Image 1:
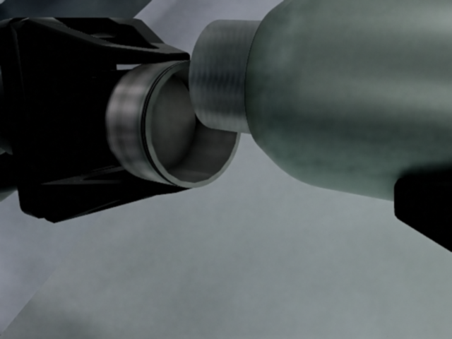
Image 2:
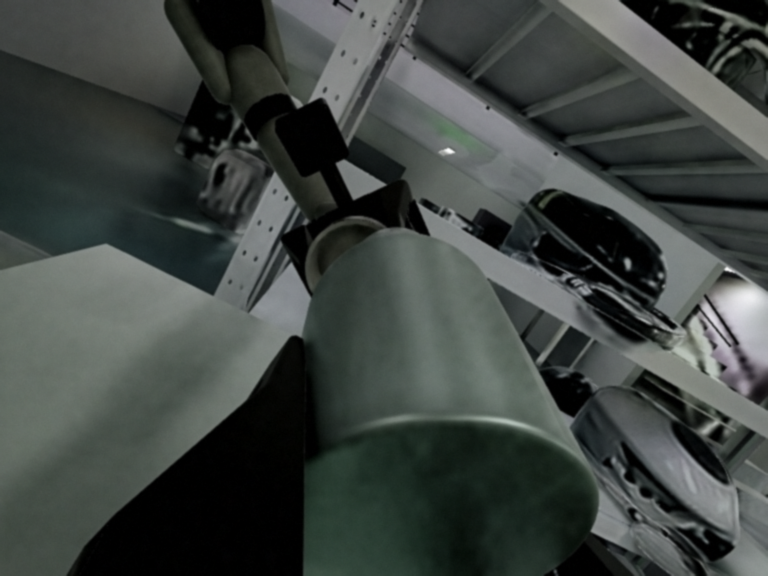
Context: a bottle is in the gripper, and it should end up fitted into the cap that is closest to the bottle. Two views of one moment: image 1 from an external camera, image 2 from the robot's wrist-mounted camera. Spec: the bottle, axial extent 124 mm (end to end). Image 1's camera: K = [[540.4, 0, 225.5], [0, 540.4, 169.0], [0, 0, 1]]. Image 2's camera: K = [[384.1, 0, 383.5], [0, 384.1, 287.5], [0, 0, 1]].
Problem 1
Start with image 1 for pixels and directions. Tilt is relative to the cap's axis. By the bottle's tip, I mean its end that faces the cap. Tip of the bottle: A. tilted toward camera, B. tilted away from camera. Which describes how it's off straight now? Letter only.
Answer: A
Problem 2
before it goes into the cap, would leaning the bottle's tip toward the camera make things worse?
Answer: yes
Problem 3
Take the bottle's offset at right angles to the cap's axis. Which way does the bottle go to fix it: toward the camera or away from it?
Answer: Toward the camera, 3 mm.
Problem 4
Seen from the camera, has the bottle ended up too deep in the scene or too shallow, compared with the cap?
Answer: Too deep
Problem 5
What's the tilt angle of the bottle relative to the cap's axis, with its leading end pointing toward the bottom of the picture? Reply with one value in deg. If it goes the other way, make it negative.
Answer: -4
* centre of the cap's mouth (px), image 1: (197, 124)
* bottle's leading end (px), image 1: (219, 75)
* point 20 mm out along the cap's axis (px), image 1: (232, 127)
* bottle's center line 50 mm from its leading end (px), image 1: (342, 86)
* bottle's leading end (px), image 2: (395, 267)
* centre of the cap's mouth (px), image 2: (355, 270)
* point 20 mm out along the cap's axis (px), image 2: (353, 279)
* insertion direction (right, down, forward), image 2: [-0.02, -0.25, 0.97]
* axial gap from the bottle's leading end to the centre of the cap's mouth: 9 mm
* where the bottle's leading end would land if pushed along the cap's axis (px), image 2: (394, 264)
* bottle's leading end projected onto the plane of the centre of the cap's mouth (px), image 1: (204, 75)
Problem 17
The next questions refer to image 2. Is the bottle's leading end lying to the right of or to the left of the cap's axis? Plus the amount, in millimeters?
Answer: right, 20 mm
